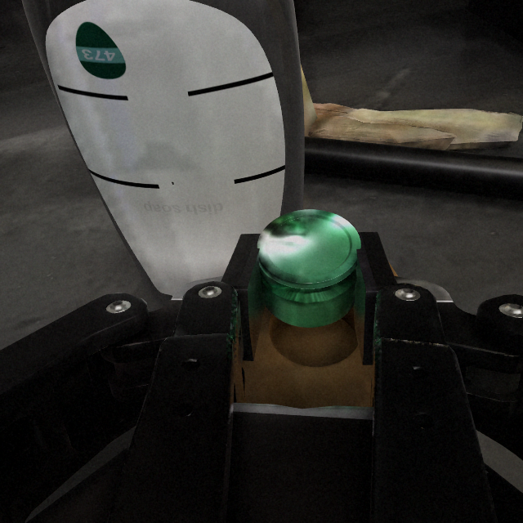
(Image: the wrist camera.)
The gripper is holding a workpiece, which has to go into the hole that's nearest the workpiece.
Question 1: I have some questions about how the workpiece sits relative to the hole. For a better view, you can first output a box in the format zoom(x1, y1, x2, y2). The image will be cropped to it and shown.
zoom(220, 180, 470, 430)
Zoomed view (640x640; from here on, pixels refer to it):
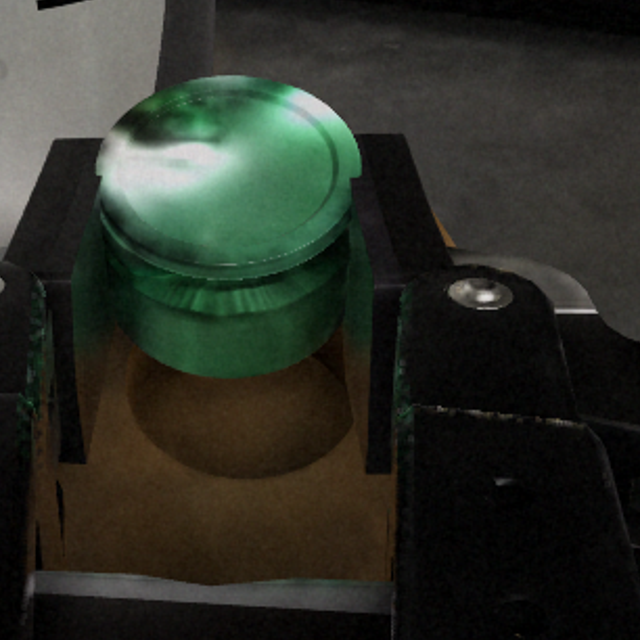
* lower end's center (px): [228, 275]
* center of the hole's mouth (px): [242, 375]
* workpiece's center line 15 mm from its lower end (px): [225, 193]
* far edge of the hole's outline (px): [240, 286]
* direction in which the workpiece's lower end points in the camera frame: [0.10, 0.67, 0.74]
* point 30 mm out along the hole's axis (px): [241, 225]
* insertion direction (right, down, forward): [0.09, 0.71, 0.70]
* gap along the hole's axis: 23.5 mm
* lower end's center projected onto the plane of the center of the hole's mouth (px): [230, 388]
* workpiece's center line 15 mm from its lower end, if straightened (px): [226, 188]
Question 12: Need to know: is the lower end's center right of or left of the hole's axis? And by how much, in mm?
left, 1.7 mm
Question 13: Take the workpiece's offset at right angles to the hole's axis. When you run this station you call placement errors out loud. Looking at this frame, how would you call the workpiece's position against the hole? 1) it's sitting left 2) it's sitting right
1
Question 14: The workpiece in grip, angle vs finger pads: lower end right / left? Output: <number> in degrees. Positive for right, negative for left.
0.2
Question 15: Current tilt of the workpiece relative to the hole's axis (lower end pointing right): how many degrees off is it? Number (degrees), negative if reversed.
0.5
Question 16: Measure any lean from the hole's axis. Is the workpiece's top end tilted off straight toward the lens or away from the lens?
Toward the lens, 3.0 degrees.
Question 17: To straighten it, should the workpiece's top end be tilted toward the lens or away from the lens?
Away from the lens, 3.0 degrees.
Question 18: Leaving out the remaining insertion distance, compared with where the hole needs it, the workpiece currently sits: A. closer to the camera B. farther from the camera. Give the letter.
A
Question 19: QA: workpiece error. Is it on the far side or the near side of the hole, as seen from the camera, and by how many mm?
Near side, 2.2 mm
